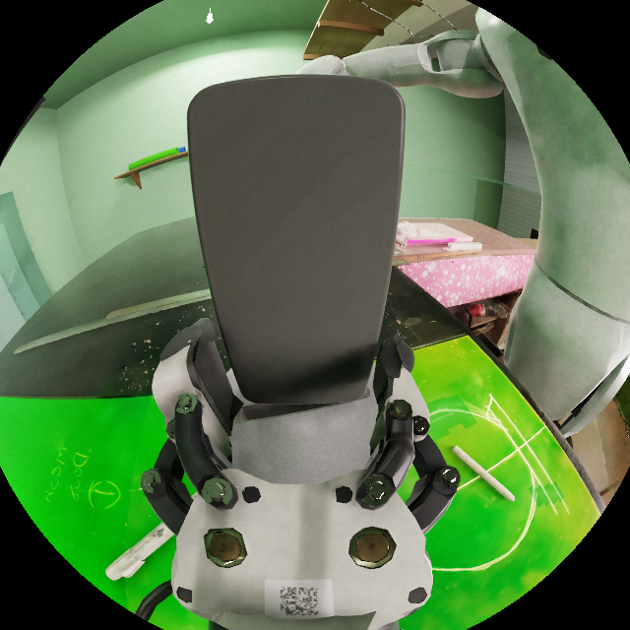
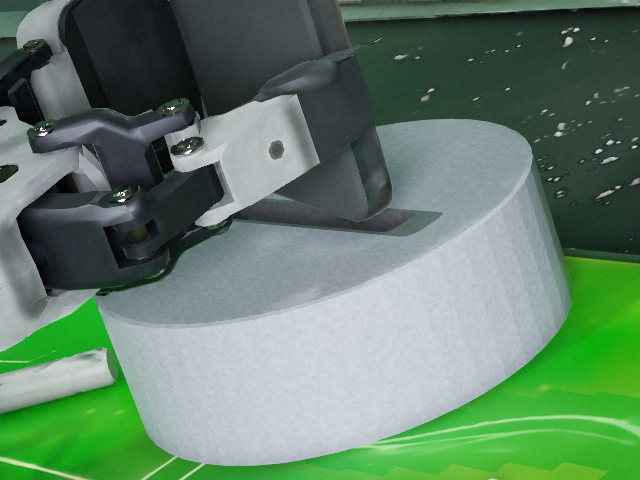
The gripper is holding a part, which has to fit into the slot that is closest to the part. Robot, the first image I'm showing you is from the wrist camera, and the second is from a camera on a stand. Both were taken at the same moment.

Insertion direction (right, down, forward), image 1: [0.06, 0.82, 0.56]

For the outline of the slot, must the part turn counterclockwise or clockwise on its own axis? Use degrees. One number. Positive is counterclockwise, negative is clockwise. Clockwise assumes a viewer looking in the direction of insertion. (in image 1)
+10

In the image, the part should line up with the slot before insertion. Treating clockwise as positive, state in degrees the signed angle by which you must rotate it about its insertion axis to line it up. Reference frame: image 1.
-10°

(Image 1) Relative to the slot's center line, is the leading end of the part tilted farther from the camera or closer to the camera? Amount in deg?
1° farther

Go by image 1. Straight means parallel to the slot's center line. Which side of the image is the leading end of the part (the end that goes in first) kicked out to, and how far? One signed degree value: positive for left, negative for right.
3°

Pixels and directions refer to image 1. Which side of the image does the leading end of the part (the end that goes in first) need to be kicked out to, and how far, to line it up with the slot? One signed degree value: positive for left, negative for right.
-3°
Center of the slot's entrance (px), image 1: (298, 404)
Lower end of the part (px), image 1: (304, 398)
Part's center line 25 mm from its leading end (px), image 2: (287, 120)
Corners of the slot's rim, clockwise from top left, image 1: (240, 406), (352, 385), (358, 398), (240, 421)
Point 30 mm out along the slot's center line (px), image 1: (292, 375)
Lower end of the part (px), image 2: (312, 198)
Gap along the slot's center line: 6 mm
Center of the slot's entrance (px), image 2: (309, 214)
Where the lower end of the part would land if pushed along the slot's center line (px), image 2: (318, 216)
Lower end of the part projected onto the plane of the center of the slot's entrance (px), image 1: (305, 403)
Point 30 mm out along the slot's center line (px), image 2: (277, 121)

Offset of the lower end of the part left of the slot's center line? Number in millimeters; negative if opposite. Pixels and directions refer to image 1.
-5

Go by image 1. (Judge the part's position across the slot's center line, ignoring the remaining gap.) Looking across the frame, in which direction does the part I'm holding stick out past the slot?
To the right.
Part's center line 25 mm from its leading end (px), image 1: (302, 373)
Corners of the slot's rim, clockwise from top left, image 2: (209, 216), (238, 198), (418, 213), (389, 232)

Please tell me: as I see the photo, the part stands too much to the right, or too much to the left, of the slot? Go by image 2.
Too much to the right

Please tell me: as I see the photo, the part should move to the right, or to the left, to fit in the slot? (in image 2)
To the left
